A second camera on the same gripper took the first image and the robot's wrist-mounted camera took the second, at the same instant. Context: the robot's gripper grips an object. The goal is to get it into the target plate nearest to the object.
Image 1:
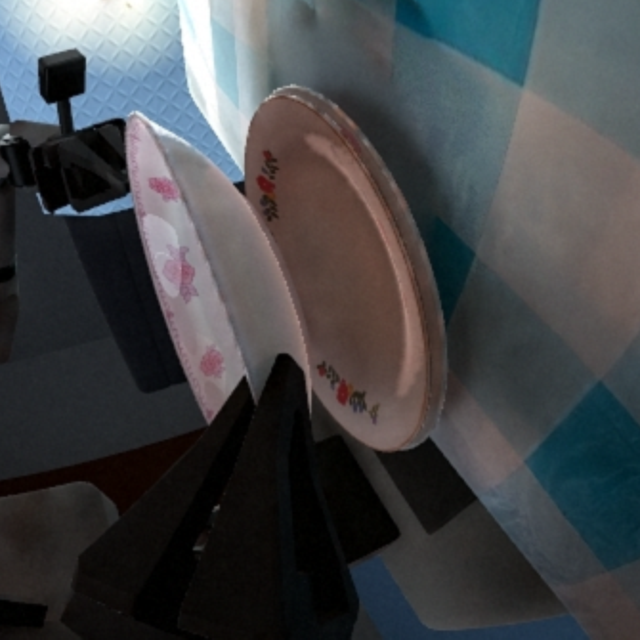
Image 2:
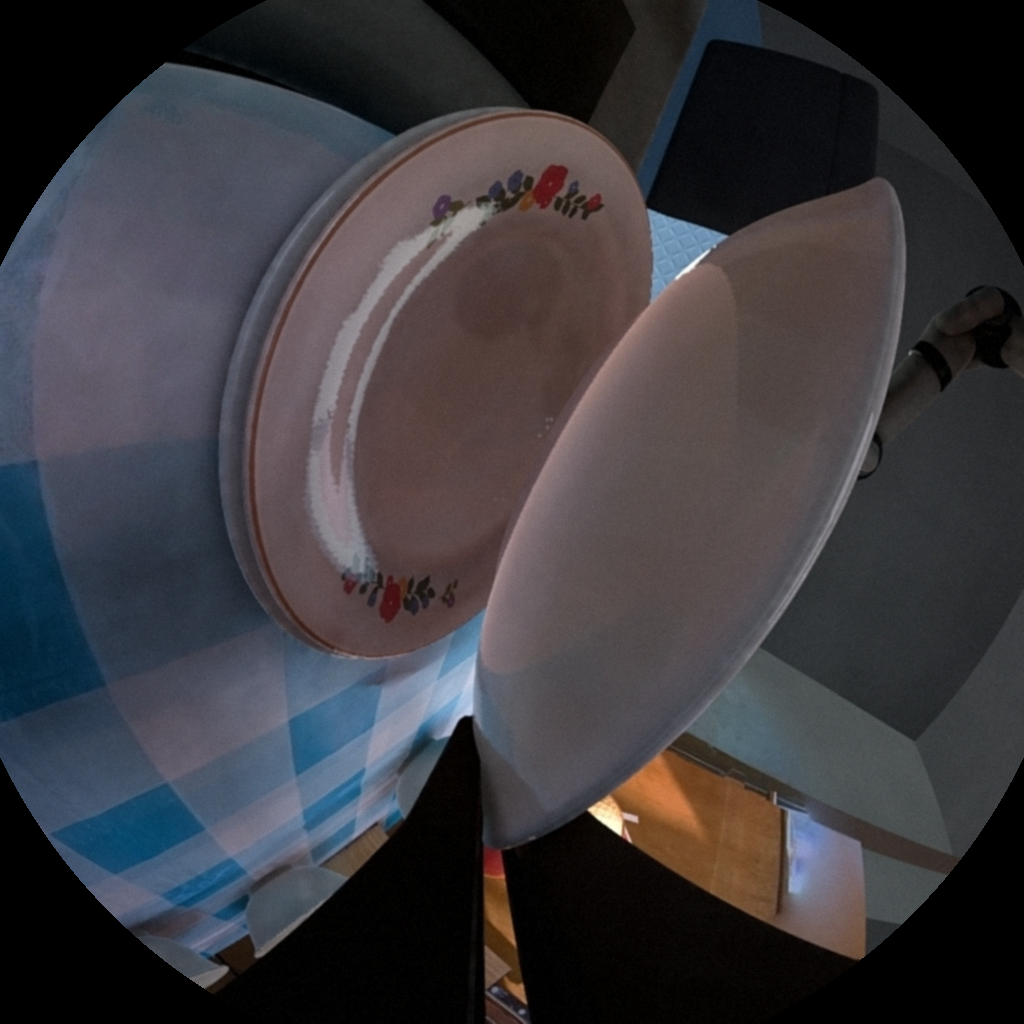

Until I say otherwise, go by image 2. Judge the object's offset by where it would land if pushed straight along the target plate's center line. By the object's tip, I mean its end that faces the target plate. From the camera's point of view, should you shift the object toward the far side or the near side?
The near side
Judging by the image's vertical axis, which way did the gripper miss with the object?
Up
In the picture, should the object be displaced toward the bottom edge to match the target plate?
Yes
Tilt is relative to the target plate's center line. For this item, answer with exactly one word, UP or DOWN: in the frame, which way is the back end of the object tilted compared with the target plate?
DOWN
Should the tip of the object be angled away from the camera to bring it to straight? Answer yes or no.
no
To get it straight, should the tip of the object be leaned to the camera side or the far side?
Lean it 3° to the camera side.
